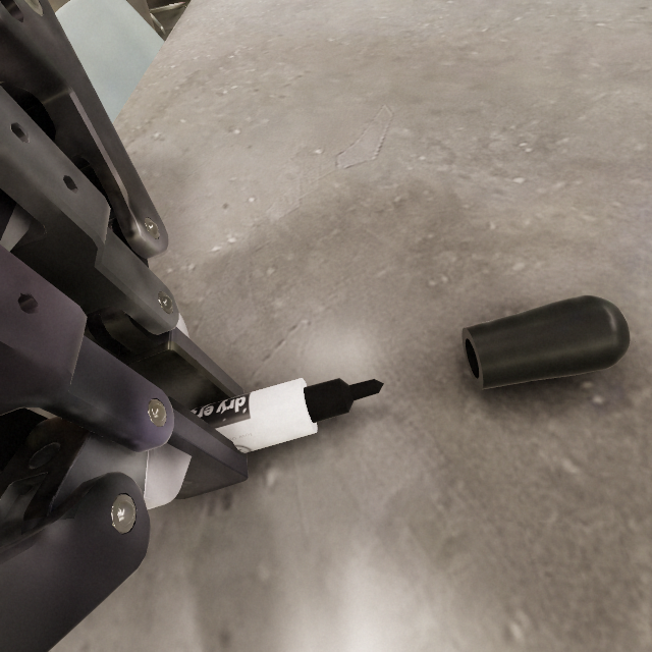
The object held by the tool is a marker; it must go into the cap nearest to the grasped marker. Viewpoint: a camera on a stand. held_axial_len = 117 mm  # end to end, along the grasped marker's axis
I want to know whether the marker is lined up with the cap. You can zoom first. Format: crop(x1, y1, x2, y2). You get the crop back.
crop(260, 260, 550, 550)
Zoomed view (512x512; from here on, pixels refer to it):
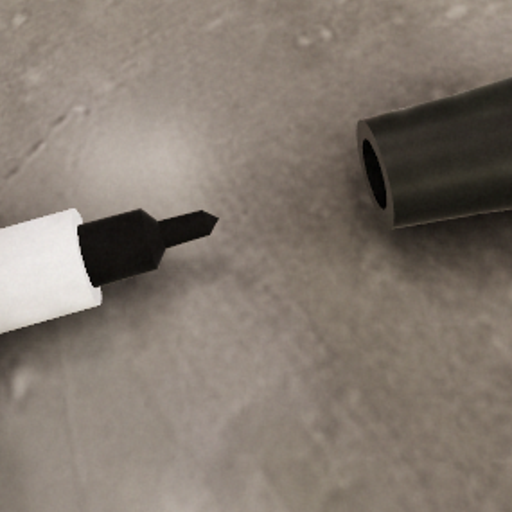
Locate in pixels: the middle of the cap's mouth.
(374, 173)
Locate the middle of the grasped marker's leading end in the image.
(219, 218)
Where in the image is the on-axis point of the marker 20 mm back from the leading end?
(93, 254)
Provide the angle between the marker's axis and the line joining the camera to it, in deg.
87.9
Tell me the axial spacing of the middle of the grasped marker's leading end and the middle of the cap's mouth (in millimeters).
23.4
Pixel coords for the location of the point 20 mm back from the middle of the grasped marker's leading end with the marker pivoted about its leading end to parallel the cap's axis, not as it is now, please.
(92, 246)
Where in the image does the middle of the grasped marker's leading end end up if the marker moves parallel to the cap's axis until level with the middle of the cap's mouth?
(374, 184)
